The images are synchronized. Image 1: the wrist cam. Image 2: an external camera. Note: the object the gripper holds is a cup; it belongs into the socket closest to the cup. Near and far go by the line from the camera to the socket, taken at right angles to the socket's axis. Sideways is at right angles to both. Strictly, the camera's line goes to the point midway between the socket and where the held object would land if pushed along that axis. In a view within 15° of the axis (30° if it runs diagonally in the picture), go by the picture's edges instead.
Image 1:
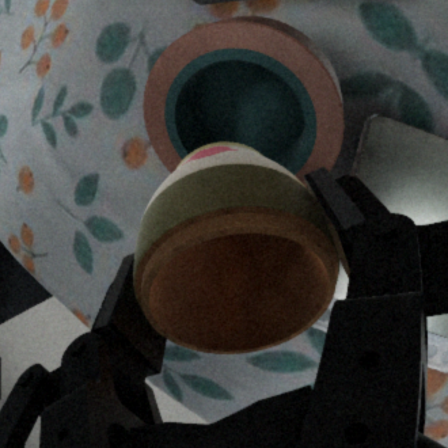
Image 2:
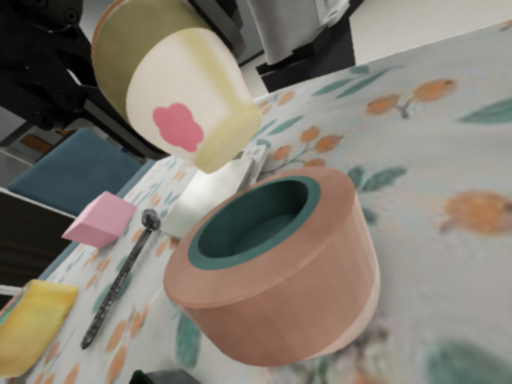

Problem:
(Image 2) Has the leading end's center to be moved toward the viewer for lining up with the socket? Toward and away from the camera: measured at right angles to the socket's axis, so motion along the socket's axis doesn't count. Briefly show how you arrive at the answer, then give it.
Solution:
Image 2: leading end at [235, 147], socket at [250, 210]
Image 1: leading end at [223, 189], socket at [237, 125]
Let g be the gap along the axis, d the offset away from image 2's camera, and s the offset to the right in image 2
s ≈ 8.8 mm
In image 2 it looks 31.6 mm out along the axis: 0.93 g + 0.38 d - 0.02 s = 31.6
In image 1 it looks 8.7 mm across the axis (right is positive): 0.97 d - 0.26 s = 8.7
Solving: g = 29.5 mm, d = 11.3 mm
=> yes
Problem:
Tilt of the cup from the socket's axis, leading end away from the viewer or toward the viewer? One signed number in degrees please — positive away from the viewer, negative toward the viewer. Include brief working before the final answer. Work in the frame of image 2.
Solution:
If it were straight, the cup would be seen about 89° from end-on
It's seen about 102° from end-on
Its tail end leans 102 - 89 = 13° away from the viewer, so its leading end points toward the viewer
=> -13
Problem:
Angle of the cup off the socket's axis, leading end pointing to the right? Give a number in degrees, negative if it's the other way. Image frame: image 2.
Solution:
15
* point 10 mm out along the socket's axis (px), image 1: [231, 134]
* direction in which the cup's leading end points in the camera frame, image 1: [-0.07, -0.65, 0.75]
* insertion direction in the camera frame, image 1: [0.28, -0.65, 0.70]
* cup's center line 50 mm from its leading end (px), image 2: [162, 71]
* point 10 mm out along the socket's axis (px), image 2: [240, 193]
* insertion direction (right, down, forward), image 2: [0.46, 0.84, 0.30]
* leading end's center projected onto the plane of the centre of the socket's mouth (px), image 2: [261, 195]
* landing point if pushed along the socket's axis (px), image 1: [241, 154]
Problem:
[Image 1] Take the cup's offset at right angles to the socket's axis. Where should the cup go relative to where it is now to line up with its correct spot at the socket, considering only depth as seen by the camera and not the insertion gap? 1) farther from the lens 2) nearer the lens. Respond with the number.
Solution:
2
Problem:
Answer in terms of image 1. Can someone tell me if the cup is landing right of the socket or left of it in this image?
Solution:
It's landing right of it.
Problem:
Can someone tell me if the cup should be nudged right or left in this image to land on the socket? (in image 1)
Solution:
It should be nudged left.
